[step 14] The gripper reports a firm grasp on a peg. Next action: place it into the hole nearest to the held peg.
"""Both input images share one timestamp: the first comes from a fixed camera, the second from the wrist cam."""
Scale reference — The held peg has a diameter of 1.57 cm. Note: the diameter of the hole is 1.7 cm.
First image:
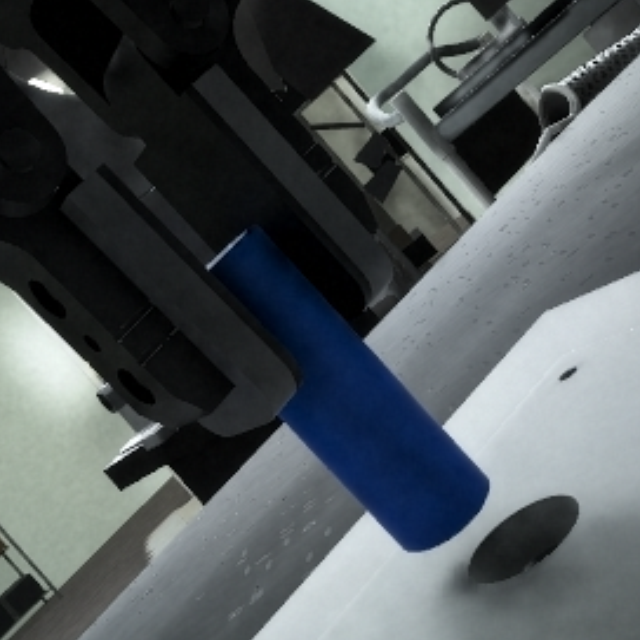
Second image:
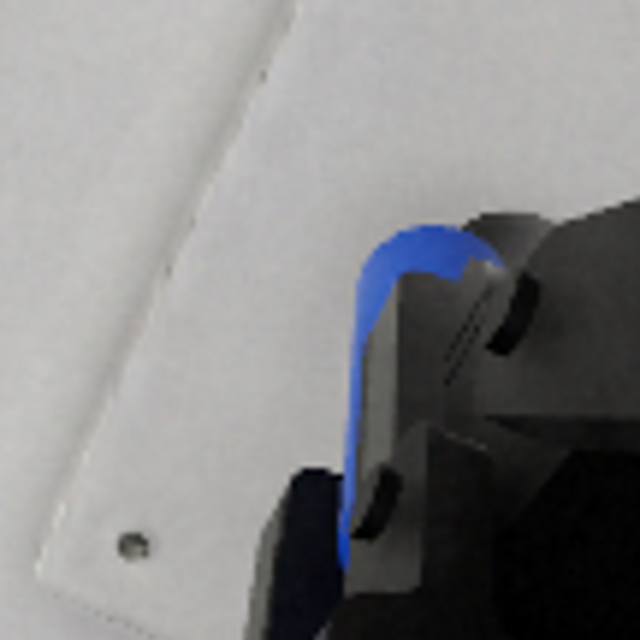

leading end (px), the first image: (445, 514)
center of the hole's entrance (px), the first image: (521, 537)
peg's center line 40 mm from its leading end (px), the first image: (257, 310)
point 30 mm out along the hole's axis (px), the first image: (376, 371)
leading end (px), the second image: (433, 295)
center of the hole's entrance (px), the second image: (510, 291)
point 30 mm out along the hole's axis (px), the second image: (519, 401)
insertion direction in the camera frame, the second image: [-0.05, -0.44, 0.90]
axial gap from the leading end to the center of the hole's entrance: 6.8 mm
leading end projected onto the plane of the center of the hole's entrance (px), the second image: (434, 273)
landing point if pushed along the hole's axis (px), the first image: (476, 550)
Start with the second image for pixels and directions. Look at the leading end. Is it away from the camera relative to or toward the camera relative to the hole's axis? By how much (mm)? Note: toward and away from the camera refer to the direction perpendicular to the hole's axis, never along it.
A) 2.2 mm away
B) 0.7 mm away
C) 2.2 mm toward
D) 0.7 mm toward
C
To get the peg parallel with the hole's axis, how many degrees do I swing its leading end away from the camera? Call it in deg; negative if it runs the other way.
4
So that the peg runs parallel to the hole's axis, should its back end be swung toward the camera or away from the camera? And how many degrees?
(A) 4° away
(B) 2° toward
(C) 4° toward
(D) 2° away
C
